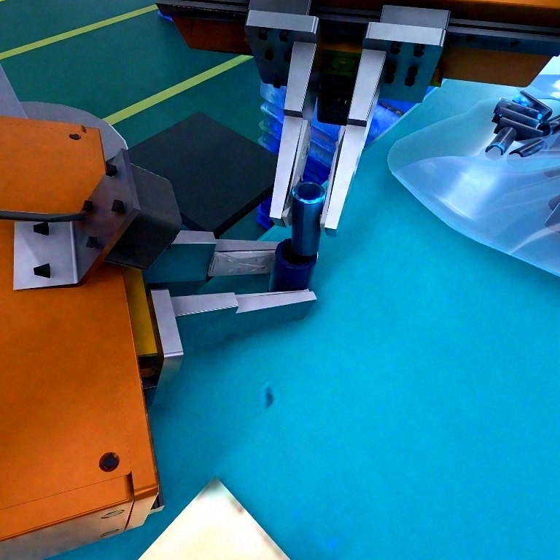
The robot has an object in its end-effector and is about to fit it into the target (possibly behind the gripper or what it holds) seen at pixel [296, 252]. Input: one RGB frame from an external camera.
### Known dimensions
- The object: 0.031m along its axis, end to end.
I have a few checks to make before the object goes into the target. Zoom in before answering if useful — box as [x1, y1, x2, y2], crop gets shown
[250, 150, 360, 260]
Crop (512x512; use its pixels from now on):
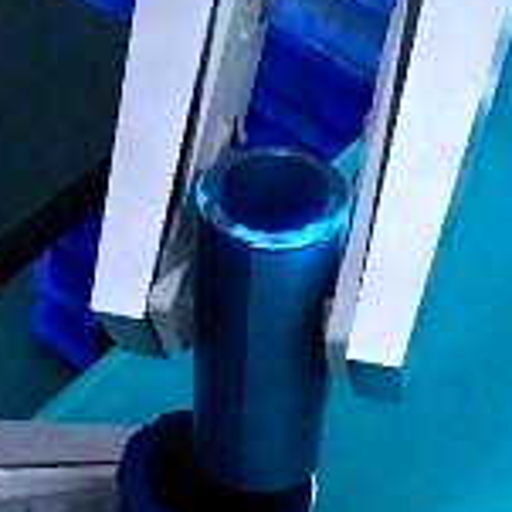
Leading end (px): (258, 444)
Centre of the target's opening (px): (216, 475)
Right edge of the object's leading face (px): (325, 454)
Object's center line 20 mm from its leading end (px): (267, 291)
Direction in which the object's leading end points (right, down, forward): [0.02, 0.58, 0.81]
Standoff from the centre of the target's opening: 2.2 mm
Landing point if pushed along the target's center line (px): (255, 459)
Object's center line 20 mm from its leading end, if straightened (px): (294, 290)
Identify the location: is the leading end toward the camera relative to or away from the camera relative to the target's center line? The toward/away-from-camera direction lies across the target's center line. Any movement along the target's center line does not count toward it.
Away
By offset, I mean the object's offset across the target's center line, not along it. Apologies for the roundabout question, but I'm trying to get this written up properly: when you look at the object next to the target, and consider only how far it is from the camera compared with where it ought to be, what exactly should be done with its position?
Move it closer to the camera
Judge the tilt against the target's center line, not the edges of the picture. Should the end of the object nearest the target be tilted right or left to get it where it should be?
left
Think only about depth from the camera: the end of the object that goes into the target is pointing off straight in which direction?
Away from the camera
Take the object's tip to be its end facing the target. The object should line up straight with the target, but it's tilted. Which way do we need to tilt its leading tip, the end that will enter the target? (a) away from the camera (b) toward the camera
b
